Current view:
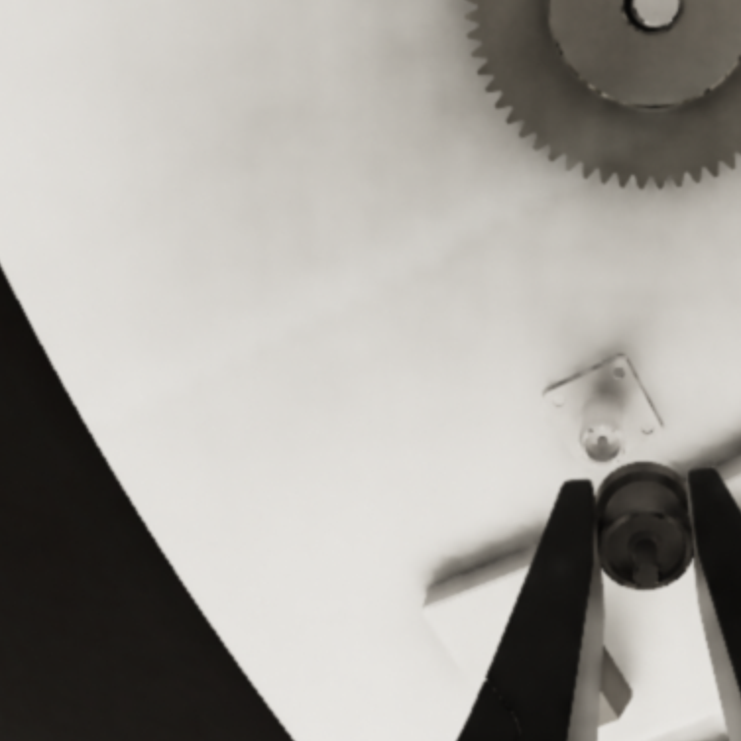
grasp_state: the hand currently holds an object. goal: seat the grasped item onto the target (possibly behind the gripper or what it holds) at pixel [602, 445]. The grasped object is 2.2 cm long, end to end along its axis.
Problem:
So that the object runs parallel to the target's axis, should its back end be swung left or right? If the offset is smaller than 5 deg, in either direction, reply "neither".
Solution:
neither

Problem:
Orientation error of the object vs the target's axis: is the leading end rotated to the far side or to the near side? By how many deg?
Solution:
0 deg

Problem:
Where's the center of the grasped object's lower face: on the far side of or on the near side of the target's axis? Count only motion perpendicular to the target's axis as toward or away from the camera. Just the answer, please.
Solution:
Near side

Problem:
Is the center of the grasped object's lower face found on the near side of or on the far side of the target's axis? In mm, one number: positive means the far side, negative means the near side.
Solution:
-1

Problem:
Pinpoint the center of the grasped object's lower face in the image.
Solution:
(643, 503)

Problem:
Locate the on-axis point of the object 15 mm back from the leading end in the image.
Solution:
(645, 551)

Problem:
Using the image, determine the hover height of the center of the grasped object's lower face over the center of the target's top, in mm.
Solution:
25

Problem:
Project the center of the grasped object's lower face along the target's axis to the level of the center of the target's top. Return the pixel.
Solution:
(639, 441)
